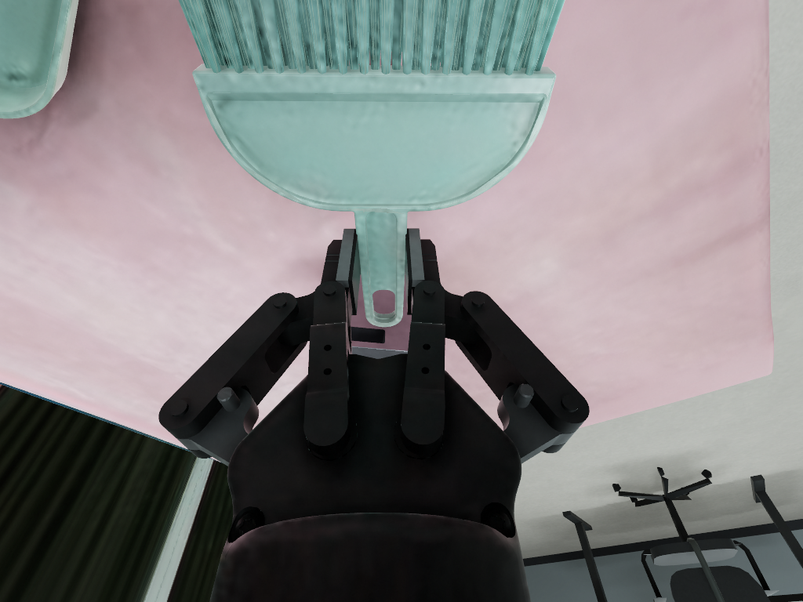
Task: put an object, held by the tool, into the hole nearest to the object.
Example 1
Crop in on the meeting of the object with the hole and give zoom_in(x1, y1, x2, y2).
zoom_in(260, 220, 460, 420)
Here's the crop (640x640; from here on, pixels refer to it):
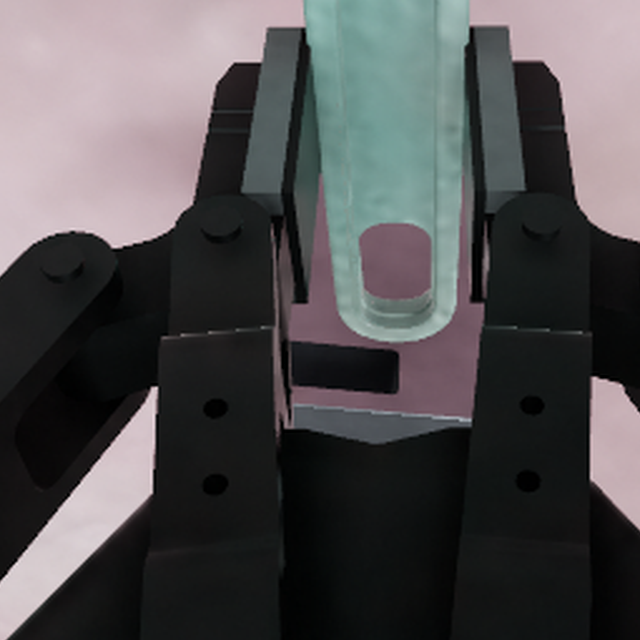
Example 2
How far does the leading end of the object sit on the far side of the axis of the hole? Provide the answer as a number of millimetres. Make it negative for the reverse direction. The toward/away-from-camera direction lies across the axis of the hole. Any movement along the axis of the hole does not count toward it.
-10.7
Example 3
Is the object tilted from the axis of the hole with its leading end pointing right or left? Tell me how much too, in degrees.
9° right
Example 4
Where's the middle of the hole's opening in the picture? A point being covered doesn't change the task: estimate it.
(338, 366)
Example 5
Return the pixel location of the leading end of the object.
(397, 328)
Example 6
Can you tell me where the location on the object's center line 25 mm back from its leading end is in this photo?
(394, 233)
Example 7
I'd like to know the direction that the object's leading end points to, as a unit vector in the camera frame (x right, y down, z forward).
[-0.01, 0.69, 0.72]
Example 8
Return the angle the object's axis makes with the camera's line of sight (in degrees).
41
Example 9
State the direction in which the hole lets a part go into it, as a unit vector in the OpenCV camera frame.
[-0.16, 0.69, 0.70]
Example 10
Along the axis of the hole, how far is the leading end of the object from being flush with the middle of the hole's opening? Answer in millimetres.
27.1 mm
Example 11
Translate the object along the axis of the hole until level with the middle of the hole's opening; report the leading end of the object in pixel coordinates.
(380, 415)
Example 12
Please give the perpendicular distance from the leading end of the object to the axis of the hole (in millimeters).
14.8
